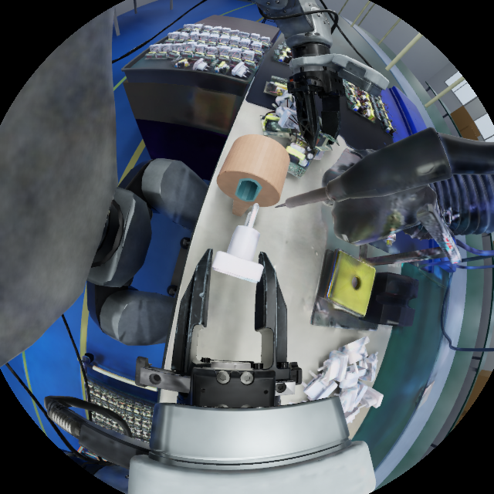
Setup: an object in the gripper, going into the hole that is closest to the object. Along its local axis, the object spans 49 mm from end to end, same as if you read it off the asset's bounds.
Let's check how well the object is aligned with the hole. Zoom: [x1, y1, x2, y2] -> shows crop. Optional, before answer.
[140, 110, 350, 320]
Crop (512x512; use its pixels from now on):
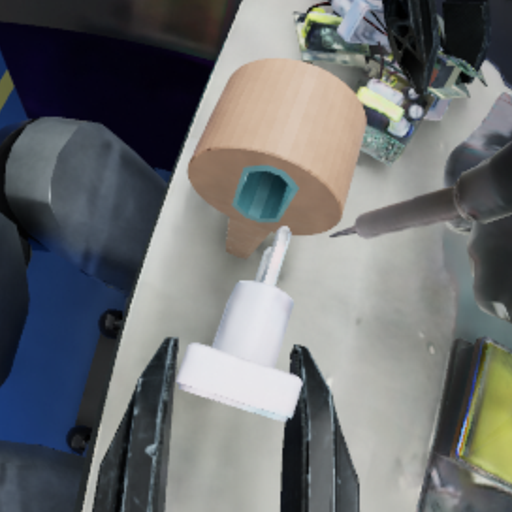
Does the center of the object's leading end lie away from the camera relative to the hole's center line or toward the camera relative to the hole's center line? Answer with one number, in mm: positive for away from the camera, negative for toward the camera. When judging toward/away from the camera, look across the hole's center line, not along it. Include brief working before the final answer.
Leading end at (278, 238), hole at (262, 197)
Gap along the axis ≈ 24.2 mm
Pushed straight in, it lands at (300, 170)
Its miss has a component of 37.2 px toward the camera
Scale that way ≈ 1.48 px/mm
Offset = 37.2 / 1.48 = 25.1 mm
Answer: -25.1
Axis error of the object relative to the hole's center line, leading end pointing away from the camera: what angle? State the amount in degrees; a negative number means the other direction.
-2
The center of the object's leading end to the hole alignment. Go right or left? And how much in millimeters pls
Left, 9.0 mm
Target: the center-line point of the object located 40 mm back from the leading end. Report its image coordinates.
(234, 373)
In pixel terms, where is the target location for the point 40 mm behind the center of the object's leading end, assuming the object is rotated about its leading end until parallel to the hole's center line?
(234, 372)
